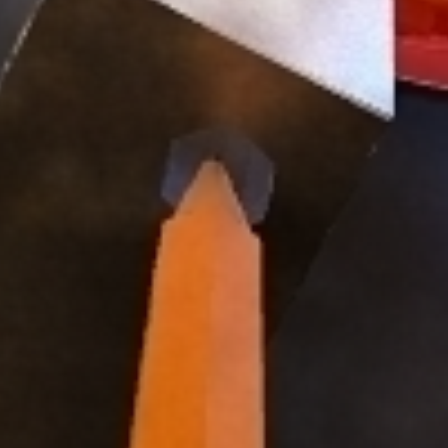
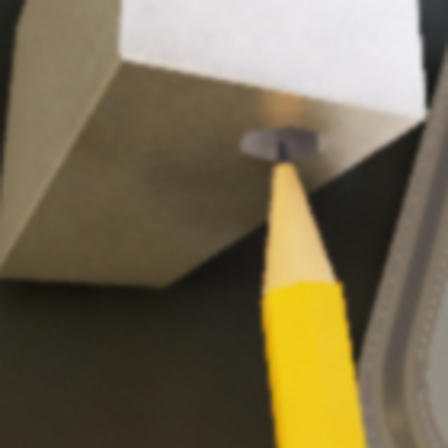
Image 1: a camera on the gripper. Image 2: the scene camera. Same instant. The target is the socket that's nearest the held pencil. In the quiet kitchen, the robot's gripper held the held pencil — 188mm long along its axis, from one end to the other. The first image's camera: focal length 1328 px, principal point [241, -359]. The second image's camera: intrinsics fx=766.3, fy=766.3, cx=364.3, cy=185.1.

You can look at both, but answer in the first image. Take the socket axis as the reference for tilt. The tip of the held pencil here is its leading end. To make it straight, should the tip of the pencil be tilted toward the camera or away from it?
The tip should be tilted 4° toward the camera.
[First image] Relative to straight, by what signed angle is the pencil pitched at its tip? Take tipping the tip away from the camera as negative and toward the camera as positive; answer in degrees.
-4°
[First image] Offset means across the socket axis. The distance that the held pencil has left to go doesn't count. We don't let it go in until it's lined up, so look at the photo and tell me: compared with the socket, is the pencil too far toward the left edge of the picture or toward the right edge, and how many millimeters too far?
Toward the left edge, 0.9 mm
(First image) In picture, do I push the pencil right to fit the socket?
Yes
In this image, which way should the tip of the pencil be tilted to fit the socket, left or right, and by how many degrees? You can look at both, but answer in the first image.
Right, 5 degrees
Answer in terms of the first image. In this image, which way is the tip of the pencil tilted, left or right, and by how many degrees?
Left, 5 degrees
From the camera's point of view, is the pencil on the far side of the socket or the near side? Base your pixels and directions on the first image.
The near side
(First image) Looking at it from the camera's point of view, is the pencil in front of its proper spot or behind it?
front
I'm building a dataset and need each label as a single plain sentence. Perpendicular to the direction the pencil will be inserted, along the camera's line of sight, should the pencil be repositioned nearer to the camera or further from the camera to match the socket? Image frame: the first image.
It should be repositioned further from the camera.
